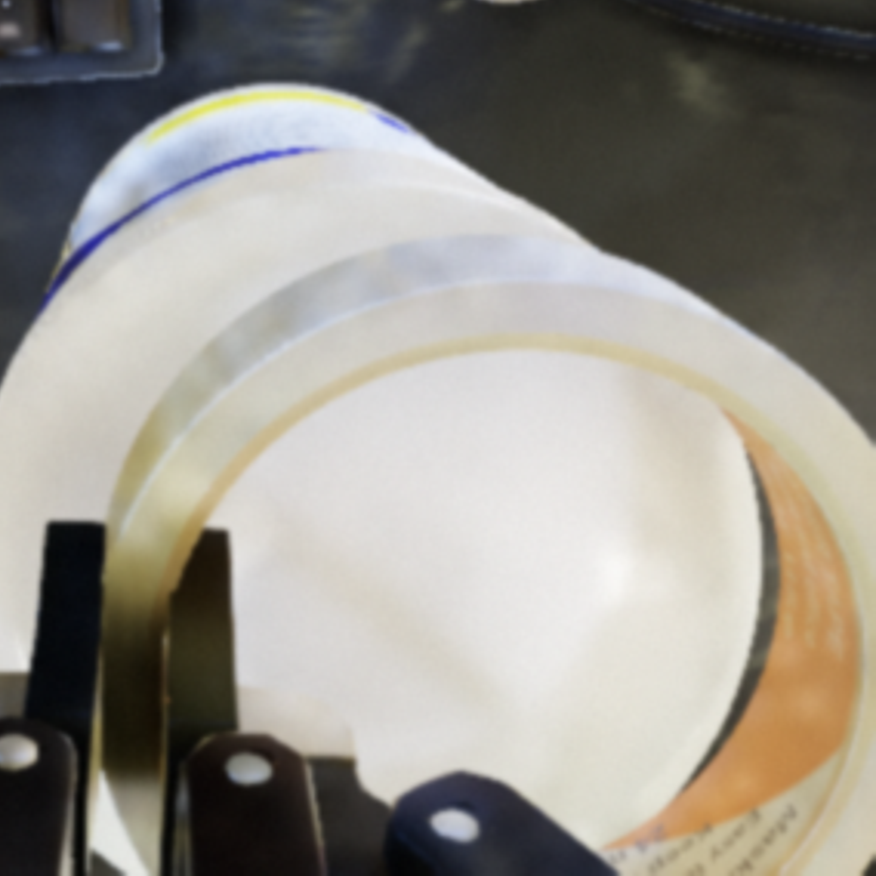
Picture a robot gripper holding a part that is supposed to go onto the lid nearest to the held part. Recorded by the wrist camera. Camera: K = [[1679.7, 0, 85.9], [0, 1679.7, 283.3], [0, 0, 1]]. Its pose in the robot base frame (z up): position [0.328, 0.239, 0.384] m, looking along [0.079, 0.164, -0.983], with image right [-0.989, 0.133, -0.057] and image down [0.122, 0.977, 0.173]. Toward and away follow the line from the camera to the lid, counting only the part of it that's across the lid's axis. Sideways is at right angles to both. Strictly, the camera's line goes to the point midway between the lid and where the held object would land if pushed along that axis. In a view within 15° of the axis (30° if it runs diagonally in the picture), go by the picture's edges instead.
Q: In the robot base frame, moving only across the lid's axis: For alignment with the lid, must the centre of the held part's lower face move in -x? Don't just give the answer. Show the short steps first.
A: Move right ≈ -13.0 mm, along [-0.97, -0.23, 0.00]
Move away from the camera ≈ -0.9 mm, along [-0.23, 0.97, 0.00]
x: -13.0 × -0.97 + -0.9 × -0.23 = 12.8 mm
Answer: no
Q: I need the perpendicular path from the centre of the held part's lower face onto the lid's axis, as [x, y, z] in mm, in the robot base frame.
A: [12.9, 2.1, 0.0]
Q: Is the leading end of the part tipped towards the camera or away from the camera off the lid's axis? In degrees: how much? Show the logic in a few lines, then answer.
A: If it were straight, the part would be seen about 22° from end-on
It's seen about 25° from end-on
Its rear end leans 25 - 22 = 3° away from the camera, so its leading end points towards the camera
Answer: towards, 3 deg
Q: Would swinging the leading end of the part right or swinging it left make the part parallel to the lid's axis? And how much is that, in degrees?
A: 0 deg
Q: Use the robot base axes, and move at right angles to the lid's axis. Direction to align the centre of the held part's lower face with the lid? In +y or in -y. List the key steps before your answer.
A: Move right ≈ -13.0 mm, along [-0.97, -0.23, 0.00]
Move away from the camera ≈ -0.9 mm, along [-0.23, 0.97, 0.00]
y: -13.0 × -0.23 + -0.9 × 0.97 = 2.1 mm
Answer: +y
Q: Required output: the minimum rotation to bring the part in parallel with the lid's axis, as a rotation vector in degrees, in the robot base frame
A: [3, 1, 0]
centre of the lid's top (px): (356, 599)
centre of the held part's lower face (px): (466, 600)
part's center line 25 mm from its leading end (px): (508, 690)
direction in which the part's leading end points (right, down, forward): [0.03, -0.21, 0.98]
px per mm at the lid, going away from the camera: 7.3
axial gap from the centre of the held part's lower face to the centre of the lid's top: 9.8 mm
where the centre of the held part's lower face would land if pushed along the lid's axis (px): (453, 573)
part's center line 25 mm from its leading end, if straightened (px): (503, 681)
